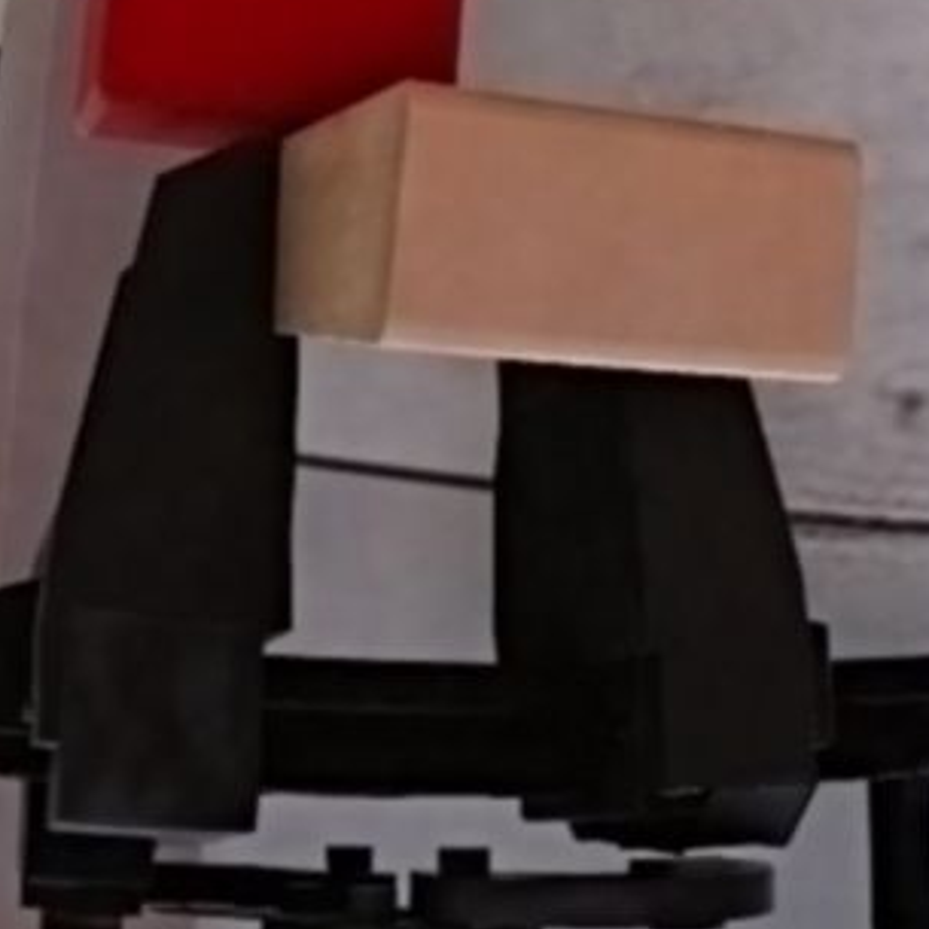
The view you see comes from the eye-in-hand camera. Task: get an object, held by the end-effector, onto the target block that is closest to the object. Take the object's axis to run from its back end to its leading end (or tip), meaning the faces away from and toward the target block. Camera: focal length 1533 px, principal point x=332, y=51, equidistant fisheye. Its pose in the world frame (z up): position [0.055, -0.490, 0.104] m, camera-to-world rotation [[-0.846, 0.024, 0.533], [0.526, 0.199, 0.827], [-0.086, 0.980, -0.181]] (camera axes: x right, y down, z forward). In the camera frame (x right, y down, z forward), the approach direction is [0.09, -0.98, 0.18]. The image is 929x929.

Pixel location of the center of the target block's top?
x=247, y=137

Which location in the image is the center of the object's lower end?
x=424, y=170

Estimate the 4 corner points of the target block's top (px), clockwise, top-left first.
x=91, y=96, x=457, y=139, x=370, y=169, x=70, y=135

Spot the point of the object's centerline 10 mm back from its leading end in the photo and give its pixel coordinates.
x=412, y=289

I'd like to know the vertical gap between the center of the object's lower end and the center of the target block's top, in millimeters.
2.1

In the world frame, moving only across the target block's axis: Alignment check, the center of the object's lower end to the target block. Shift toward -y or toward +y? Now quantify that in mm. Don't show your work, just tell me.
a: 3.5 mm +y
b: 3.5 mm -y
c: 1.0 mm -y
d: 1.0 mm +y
b

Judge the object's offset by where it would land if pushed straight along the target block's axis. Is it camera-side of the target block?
Yes.

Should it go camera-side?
No.

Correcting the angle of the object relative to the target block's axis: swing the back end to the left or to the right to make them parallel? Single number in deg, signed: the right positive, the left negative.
1

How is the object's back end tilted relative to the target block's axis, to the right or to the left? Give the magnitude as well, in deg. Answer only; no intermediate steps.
1 degree left

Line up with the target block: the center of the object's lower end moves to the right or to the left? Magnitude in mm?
15.3 mm left

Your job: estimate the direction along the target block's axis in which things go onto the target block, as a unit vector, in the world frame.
[0.00, 0.00, -1.00]

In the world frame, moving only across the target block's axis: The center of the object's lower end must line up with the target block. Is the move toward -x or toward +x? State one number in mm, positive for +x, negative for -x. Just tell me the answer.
15.9

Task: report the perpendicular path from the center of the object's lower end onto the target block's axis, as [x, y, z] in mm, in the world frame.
[15.9, -3.5, 0.0]

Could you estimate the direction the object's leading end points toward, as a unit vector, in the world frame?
[-0.02, 0.00, -1.00]
